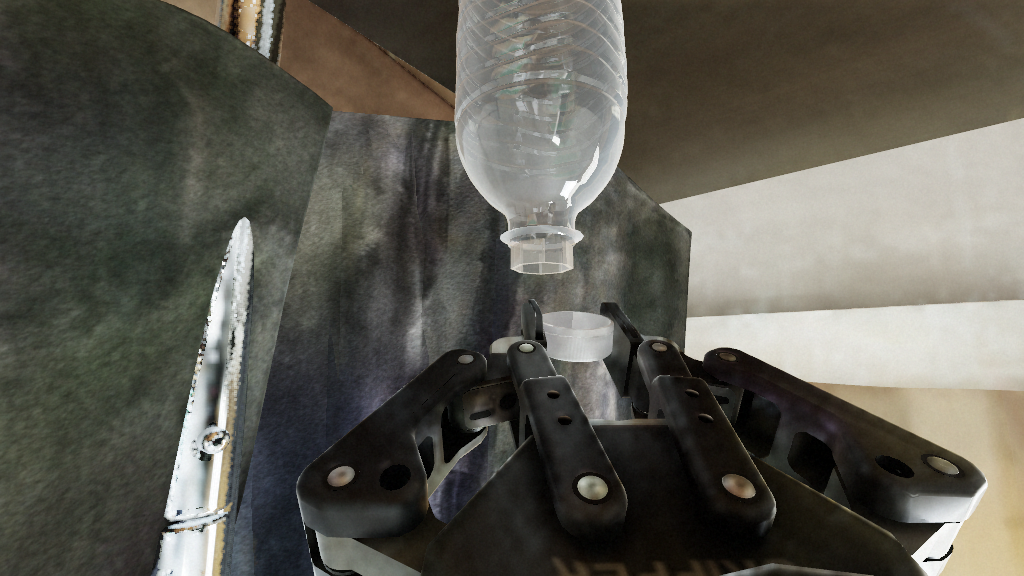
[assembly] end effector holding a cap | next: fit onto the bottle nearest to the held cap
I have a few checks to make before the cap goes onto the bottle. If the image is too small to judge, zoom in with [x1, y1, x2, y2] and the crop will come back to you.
[440, 230, 640, 430]
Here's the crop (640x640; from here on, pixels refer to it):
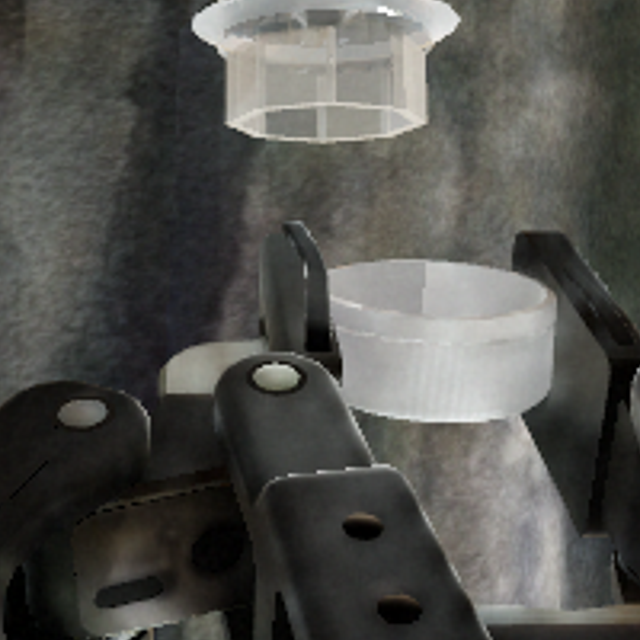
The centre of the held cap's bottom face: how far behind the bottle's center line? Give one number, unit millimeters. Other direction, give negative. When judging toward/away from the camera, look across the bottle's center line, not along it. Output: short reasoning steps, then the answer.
Leading end at (432, 286), bottle at (327, 123)
Gap along the axis ≈ 18.7 mm
Pushed straight on, it lands at (428, 131)
Its miss has a component of 10.0 px away from the viewer
Scale that way ≈ 1.69 px/mm
Offset = 10.0 / 1.69 = 5.9 mm
Answer: 5.9
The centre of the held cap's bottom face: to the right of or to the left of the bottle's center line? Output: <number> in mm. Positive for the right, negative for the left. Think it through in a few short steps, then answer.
Leading end at (432, 286), bottle at (327, 123)
Gap along the axis ≈ 18.7 mm
Pushed straight on, it lands at (428, 131)
Its miss has a component of 101.3 px to the right
Scale that way ≈ 8.47 px/mm
Offset = 101.3 / 8.47 = 12.0 mm
Answer: 12.0
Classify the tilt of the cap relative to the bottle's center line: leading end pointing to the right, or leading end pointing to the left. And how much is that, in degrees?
Right, 3 degrees
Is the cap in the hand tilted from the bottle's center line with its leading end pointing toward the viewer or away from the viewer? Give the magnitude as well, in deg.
Toward, 18 degrees
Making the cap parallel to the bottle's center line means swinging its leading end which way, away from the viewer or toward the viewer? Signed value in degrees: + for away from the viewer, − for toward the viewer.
18
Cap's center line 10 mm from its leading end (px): (429, 368)
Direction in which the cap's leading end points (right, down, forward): [0.02, -0.99, -0.16]
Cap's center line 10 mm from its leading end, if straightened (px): (434, 371)
